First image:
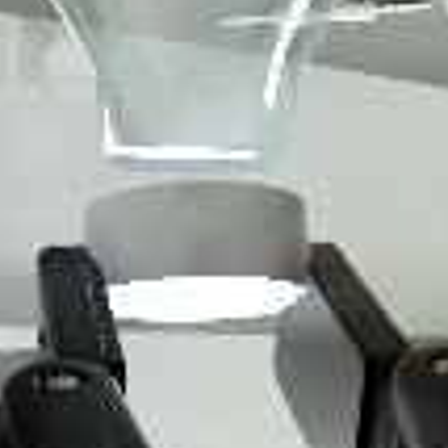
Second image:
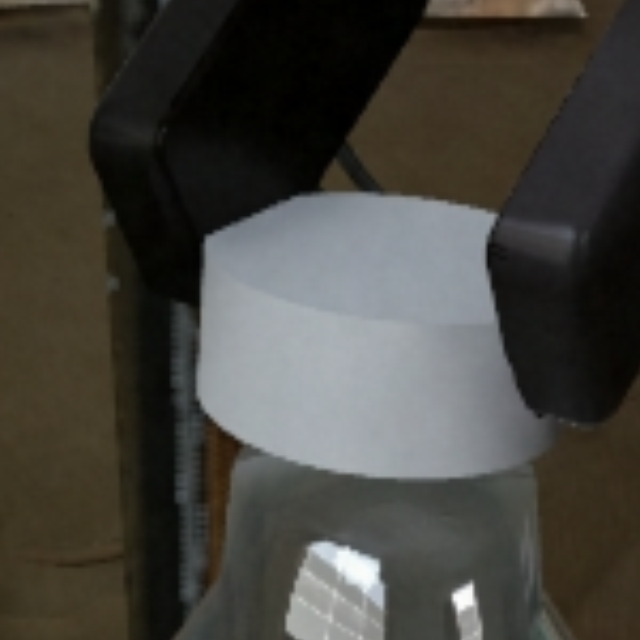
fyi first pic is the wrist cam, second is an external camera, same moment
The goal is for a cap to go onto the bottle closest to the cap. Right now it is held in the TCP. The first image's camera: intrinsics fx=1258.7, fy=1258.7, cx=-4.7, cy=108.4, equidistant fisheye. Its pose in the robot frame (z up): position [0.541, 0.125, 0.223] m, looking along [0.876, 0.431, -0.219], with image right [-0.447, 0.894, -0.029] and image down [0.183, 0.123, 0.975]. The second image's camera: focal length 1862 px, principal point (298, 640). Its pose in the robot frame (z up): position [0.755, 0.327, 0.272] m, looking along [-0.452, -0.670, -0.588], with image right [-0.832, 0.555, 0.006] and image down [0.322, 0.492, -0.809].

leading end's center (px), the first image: (195, 211)
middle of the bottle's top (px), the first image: (197, 158)
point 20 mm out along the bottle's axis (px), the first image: (197, 308)
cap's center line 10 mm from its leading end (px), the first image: (197, 285)
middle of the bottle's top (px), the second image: (384, 473)
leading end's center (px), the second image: (381, 398)
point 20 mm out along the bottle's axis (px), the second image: (392, 247)
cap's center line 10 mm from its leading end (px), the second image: (394, 278)
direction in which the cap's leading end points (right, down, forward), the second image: [-0.08, 0.86, 0.51]
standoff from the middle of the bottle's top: 7 mm
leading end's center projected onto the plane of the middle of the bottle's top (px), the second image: (378, 474)
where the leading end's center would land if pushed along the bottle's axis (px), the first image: (195, 158)

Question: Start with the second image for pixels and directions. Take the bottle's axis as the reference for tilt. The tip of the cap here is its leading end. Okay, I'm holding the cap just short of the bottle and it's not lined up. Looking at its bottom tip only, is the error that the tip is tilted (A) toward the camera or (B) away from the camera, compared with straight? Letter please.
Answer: A

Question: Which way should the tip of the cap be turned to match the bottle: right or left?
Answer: Right

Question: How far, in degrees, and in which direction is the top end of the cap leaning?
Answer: 3.7° to the right
